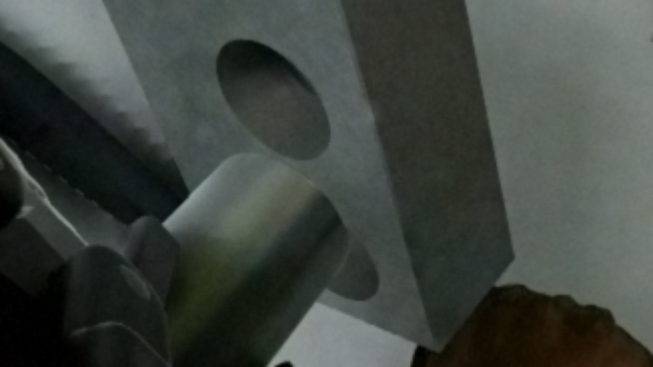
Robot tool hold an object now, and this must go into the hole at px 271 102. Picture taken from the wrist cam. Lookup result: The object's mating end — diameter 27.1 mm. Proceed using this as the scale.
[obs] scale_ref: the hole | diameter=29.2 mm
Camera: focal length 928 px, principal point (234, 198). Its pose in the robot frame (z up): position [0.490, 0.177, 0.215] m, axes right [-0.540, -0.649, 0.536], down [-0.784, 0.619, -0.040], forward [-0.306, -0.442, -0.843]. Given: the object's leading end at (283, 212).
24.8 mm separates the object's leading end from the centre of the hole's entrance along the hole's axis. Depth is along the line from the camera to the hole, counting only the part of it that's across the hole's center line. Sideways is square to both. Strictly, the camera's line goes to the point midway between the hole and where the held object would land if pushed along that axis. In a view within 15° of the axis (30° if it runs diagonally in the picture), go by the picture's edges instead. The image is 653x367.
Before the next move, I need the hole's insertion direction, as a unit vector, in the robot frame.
[0.00, -1.00, 0.00]

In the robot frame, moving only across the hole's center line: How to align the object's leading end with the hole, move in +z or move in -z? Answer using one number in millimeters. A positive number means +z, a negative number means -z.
-22

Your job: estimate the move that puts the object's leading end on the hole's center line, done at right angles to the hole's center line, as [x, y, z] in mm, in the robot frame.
[9.2, 0.0, -22.5]

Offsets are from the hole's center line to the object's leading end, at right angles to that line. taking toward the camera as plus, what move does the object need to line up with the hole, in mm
-18 mm

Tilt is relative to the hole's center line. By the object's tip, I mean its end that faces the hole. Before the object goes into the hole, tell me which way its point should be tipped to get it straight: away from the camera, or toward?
Toward

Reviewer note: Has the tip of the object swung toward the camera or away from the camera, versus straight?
The tip has swung 4.1° away from the camera.

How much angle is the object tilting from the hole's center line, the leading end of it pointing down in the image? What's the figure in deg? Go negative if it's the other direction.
-3.4

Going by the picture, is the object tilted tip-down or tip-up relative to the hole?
tip-up

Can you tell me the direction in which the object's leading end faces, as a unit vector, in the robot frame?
[0.03, -1.00, -0.09]
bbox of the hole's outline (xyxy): [216, 39, 330, 160]
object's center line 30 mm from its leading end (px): (174, 339)
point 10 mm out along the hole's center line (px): (239, 131)
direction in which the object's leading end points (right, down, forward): [0.58, -0.64, 0.50]
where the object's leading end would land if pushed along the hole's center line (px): (368, 127)
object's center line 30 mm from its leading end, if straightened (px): (162, 333)
